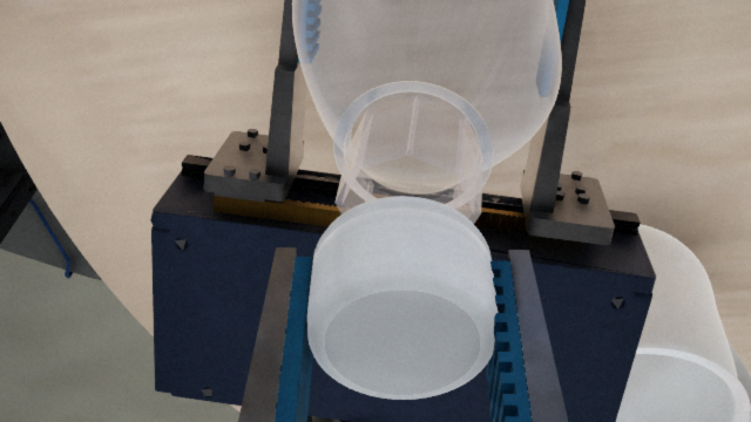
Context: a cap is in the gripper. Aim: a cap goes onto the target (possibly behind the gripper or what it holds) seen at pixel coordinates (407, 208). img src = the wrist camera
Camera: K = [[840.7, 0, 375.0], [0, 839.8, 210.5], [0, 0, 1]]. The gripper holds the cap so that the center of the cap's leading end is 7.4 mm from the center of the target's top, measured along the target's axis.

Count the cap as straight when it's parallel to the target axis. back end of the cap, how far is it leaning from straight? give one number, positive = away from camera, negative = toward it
-2°
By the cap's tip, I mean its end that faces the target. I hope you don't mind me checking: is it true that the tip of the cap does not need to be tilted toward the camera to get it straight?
No
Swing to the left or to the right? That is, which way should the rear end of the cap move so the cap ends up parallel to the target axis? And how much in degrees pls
left, 5°
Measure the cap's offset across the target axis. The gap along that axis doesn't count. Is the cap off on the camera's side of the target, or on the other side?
the other side
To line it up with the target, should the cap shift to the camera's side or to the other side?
the camera's side
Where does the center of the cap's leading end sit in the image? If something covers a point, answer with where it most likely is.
(402, 257)
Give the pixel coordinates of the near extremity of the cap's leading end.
(411, 191)
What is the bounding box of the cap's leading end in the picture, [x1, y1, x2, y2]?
[317, 190, 487, 316]
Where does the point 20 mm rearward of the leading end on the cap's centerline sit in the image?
(402, 337)
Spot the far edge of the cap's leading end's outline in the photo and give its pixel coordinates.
(394, 315)
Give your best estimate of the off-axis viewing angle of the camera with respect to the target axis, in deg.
40°
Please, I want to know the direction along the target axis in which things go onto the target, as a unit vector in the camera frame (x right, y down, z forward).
[0.12, -0.65, 0.75]
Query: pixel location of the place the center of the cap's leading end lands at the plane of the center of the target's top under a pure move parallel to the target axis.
(405, 231)
